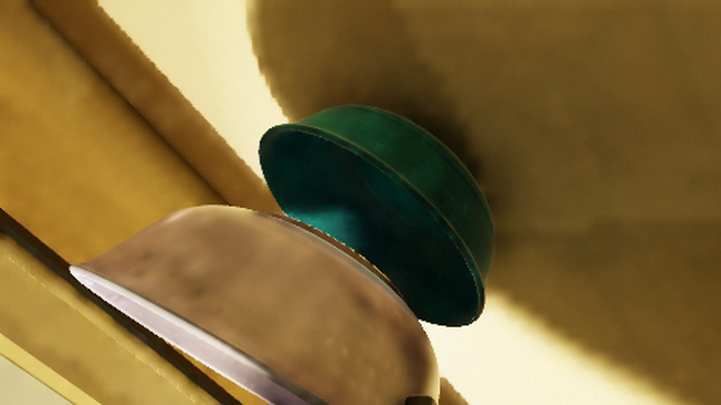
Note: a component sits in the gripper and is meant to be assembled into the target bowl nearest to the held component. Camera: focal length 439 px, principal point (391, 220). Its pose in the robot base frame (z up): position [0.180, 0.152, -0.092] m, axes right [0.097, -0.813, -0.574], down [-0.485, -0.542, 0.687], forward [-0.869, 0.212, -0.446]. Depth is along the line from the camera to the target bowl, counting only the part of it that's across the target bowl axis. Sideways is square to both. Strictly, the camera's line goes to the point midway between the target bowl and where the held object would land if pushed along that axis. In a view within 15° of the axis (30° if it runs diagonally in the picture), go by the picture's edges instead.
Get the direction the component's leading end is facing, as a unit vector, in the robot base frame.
[0.00, 0.14, -0.99]
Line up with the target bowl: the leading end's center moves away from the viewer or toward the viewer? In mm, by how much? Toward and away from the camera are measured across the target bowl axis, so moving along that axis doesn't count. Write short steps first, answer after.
Leading end at (324, 274), target bowl at (361, 238)
Gap along the axis ≈ 30.6 mm
Pushed straight in, it lands at (375, 214)
Its miss has a component of 27.1 px toward the viewer
Scale that way ≈ 1.0 px/mm
Offset = 27.1 / 1.0 = 27.1 mm
Answer: away, 27.1 mm
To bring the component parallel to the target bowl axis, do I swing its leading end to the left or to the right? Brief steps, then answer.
Leading end at (324, 274)
30 mm back along its center line: (274, 352)
If it were straight, that would be at (263, 344)
The difference has a component of 13.1 px to the right
At about 3.17 px/mm, that's 13.1 / 3.17 = 4.1 mm
Its back end leans asin(4.1 / 30) = 8° that way, so its leading end points to the left
Answer: right
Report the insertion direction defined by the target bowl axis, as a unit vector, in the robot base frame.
[0.00, 0.00, -1.00]
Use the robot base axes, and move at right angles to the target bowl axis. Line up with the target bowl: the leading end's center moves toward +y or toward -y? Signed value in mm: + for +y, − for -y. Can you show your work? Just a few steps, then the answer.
Move to the right ≈ 2.0 mm, along [-0.27, -0.96, 0.00]
Move away from the viewer ≈ 27.2 mm, along [-0.96, 0.27, 0.00]
y: 2.0 × -0.96 + 27.2 × 0.27 = 5.4 mm
Answer: 5.4
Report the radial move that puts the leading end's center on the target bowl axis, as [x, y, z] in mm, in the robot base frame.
[-26.7, 5.3, 0.0]
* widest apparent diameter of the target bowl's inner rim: 266 px
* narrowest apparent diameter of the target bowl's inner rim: 104 px
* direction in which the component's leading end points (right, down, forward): [0.45, -0.76, 0.47]
